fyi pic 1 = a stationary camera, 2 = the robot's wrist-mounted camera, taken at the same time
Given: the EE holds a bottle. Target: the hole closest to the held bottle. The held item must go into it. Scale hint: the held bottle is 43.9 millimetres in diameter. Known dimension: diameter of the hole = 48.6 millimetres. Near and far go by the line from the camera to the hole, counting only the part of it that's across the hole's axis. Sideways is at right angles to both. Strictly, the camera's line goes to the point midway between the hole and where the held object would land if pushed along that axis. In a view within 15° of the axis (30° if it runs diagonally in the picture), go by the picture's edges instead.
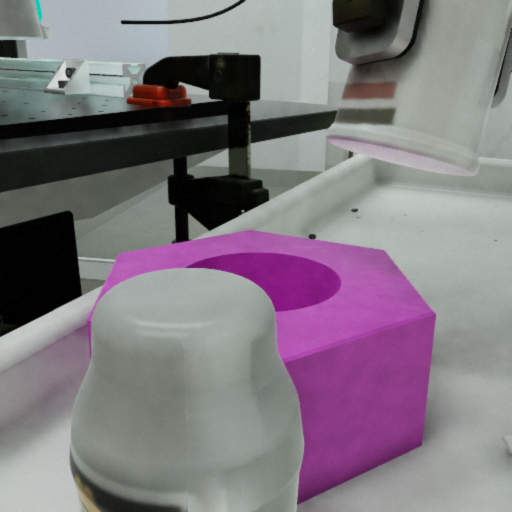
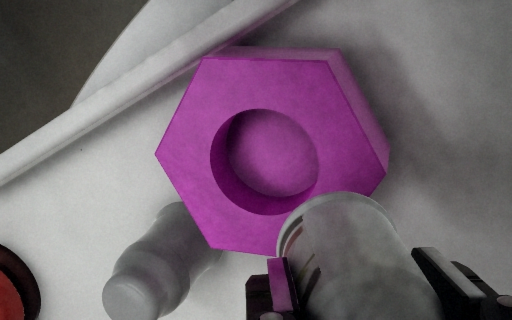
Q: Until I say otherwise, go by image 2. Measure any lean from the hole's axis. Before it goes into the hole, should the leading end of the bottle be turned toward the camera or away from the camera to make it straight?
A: toward
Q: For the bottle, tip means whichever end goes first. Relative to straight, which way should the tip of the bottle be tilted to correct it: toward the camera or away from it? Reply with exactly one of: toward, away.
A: toward
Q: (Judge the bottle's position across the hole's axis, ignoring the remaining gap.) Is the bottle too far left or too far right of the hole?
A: right
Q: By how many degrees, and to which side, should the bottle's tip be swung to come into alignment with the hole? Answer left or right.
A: 15.6 degrees, right
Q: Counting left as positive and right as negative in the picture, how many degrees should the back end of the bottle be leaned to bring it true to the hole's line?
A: 15.6°
